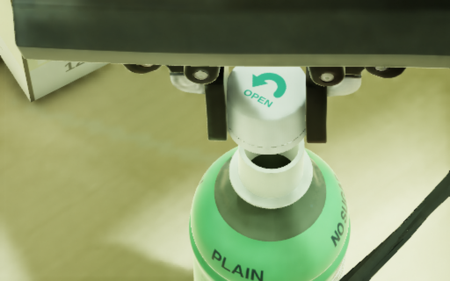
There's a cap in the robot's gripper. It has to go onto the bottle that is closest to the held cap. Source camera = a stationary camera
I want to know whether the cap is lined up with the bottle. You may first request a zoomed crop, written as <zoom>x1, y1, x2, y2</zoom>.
<zoom>160, 50, 380, 270</zoom>
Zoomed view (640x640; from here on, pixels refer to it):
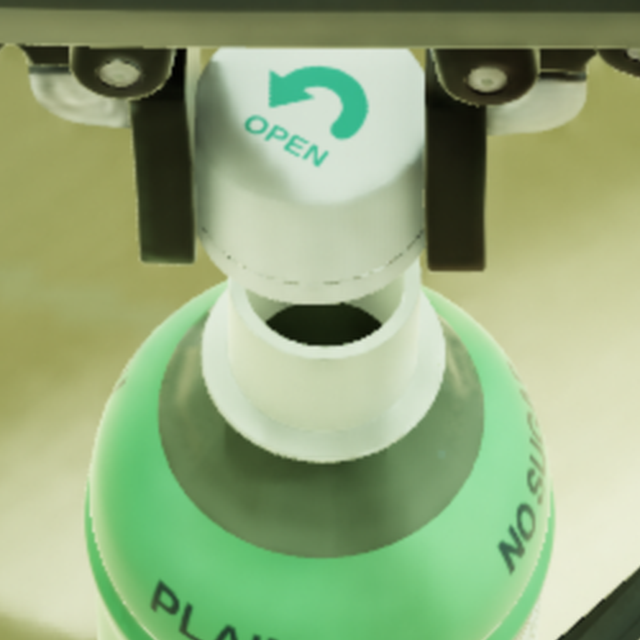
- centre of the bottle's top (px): [324, 275]
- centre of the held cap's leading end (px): [314, 203]
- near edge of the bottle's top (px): [323, 360]
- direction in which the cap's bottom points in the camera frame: [0.04, 0.56, 0.83]
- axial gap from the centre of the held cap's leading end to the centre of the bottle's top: 28 mm
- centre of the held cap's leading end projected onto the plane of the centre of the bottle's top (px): [313, 316]
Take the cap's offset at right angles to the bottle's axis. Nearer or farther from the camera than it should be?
nearer
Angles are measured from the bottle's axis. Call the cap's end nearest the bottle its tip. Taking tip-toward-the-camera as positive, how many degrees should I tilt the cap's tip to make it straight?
-4 degrees
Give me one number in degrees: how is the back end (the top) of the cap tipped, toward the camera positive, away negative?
-4°
